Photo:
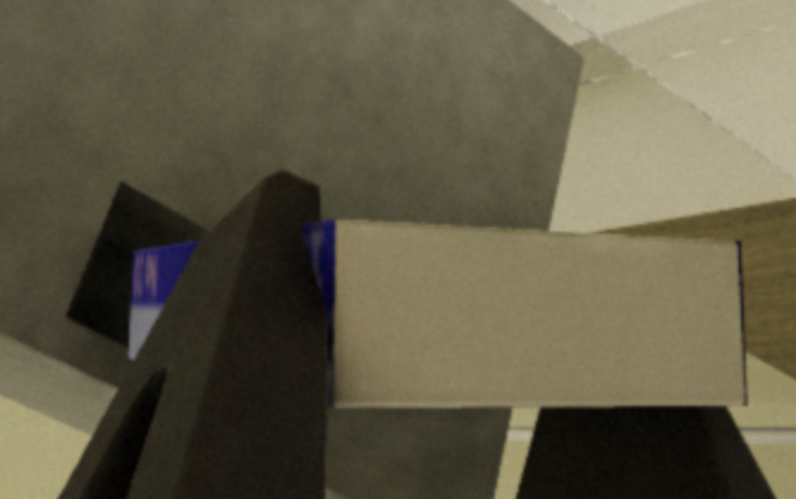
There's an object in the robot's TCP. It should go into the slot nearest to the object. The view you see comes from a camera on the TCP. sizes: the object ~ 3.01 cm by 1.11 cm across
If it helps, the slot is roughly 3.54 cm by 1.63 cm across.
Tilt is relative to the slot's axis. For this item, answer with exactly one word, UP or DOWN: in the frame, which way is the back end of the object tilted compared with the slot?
DOWN

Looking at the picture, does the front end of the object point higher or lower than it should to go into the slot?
higher

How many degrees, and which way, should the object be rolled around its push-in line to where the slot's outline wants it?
22.6° clockwise.

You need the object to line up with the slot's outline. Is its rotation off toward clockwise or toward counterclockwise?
It's off toward counterclockwise.

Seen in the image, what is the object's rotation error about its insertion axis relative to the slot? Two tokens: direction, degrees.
anticlockwise 22.6

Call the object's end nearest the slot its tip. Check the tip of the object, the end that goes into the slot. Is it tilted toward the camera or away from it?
Away from it

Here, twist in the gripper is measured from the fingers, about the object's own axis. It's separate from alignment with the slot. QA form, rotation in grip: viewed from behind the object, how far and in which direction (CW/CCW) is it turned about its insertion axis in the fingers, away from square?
18.2° CCW

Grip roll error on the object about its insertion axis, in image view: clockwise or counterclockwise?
counterclockwise
